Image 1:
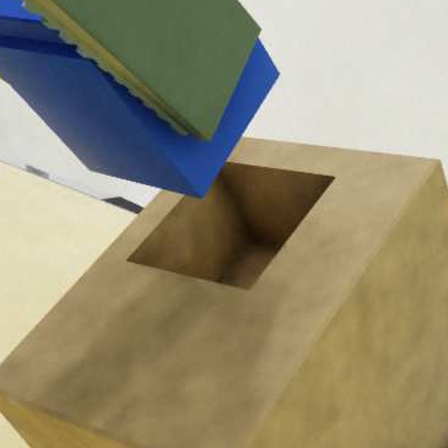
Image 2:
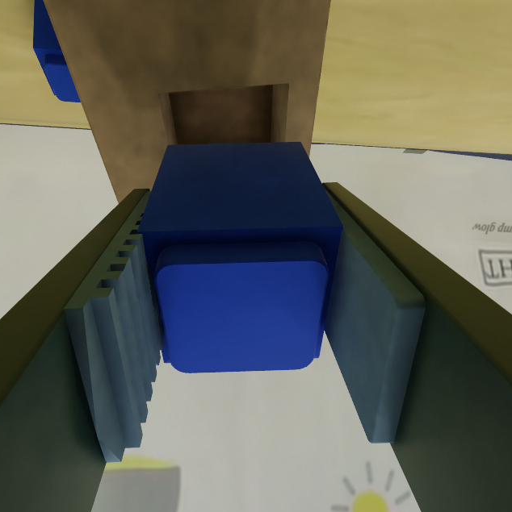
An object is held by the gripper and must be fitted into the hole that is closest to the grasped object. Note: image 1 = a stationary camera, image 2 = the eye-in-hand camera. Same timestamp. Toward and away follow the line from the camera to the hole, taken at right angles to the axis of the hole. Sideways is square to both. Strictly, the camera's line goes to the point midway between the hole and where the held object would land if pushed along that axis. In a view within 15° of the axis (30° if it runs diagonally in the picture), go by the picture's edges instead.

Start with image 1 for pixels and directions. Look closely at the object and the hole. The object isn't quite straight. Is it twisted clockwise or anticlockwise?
clockwise

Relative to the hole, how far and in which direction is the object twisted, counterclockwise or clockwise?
It's twisted 2° clockwise.

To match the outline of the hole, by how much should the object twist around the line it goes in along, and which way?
Anticlockwise, 2°.

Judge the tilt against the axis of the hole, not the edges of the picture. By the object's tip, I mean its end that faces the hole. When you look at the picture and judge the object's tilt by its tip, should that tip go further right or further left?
The tip should go further left.

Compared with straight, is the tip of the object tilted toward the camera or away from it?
The tip is tilted 10° away from the camera.

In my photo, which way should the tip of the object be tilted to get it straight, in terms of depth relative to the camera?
Toward the camera

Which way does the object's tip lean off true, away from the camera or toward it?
Away
